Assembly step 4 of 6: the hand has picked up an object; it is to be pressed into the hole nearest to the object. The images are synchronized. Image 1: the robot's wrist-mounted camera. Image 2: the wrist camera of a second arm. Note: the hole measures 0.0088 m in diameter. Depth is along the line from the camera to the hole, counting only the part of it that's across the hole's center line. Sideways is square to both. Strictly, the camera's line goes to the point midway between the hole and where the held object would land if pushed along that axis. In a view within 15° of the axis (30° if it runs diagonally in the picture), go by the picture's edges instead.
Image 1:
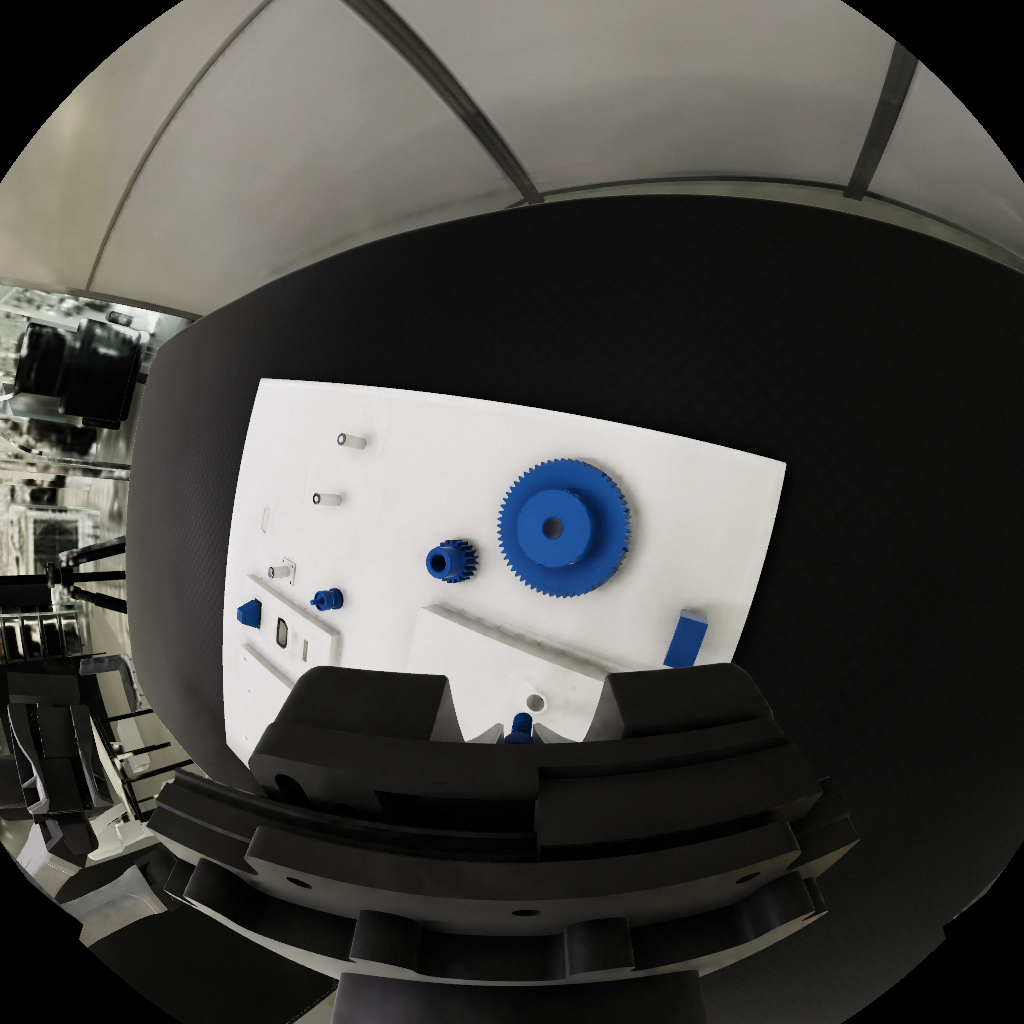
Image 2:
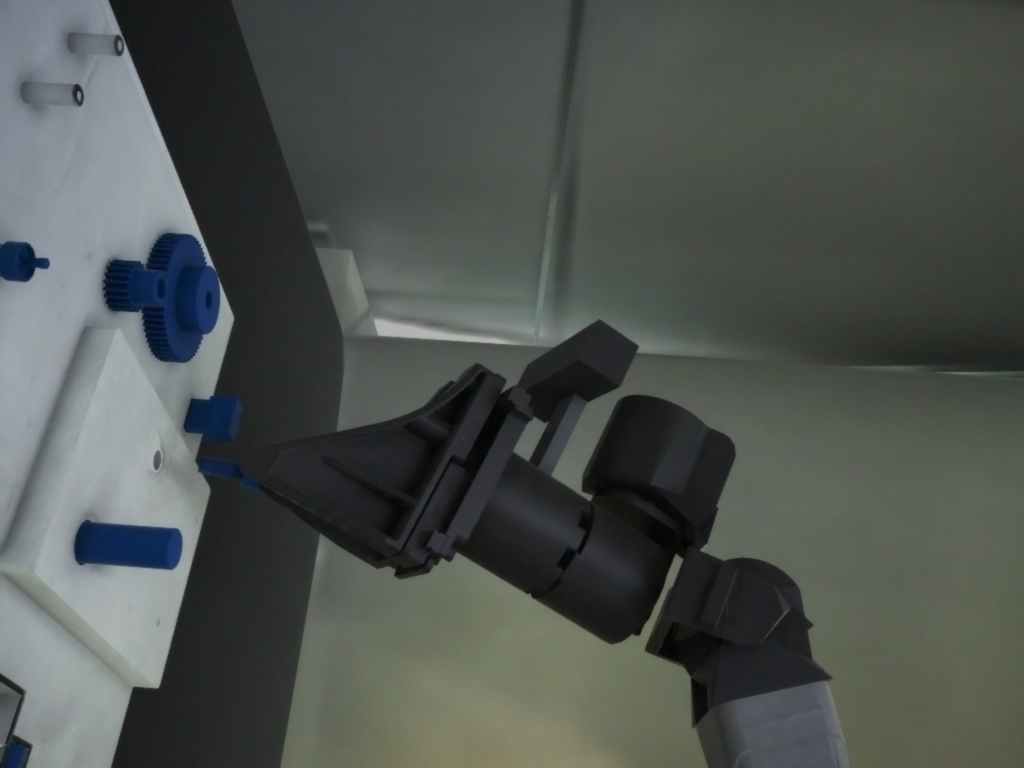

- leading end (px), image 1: (523, 719)
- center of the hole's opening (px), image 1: (535, 703)
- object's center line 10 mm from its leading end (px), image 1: (521, 731)
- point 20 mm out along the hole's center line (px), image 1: (518, 720)
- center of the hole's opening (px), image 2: (157, 460)
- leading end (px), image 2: (199, 464)
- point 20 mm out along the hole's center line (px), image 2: (200, 463)
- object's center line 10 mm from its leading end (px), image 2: (222, 468)
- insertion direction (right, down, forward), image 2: [-1.00, -0.07, 0.05]
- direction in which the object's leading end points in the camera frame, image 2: [-0.94, -0.22, -0.24]
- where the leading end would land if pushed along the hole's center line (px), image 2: (159, 461)
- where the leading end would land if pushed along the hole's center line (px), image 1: (538, 703)
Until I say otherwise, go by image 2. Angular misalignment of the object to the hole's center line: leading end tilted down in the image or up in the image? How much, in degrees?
up, 7°
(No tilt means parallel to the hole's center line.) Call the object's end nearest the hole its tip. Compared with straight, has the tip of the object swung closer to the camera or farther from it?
closer
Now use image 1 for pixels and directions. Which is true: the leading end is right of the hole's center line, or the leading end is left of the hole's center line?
right
